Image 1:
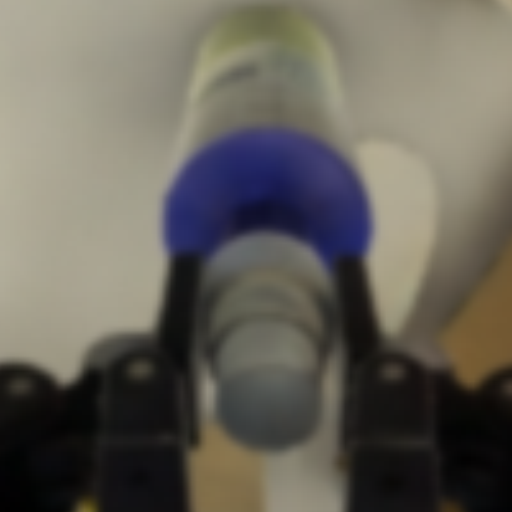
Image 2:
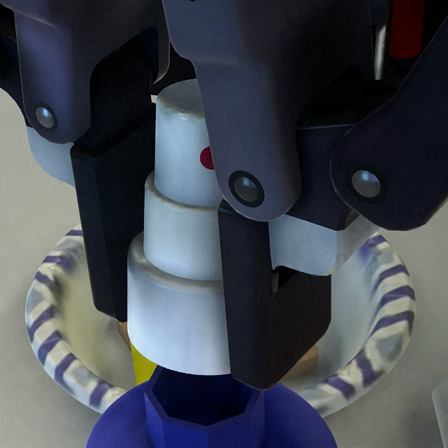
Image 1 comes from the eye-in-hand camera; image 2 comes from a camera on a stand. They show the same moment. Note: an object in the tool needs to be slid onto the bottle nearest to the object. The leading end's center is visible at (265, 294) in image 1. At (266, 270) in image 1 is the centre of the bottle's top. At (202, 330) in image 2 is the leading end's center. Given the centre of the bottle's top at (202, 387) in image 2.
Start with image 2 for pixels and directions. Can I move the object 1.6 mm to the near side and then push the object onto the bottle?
No. Swing the object's tail end 5° left and 8° to the near side, pivoting on its leading end. Then make that move, and push it straight on.
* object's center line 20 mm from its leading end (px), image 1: (265, 335)
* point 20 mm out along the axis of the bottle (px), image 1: (267, 320)
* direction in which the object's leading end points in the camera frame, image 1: [-0.07, -0.14, 0.99]
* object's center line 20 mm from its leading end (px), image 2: (205, 236)
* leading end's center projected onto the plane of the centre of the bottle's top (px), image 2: (206, 380)
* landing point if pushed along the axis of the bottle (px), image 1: (265, 263)
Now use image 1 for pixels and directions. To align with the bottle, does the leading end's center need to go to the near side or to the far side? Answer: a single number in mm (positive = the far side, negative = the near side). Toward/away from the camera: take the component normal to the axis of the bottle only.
1.8
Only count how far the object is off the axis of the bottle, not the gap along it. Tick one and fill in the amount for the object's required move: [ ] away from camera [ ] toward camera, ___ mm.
Away from camera, 1.8 mm
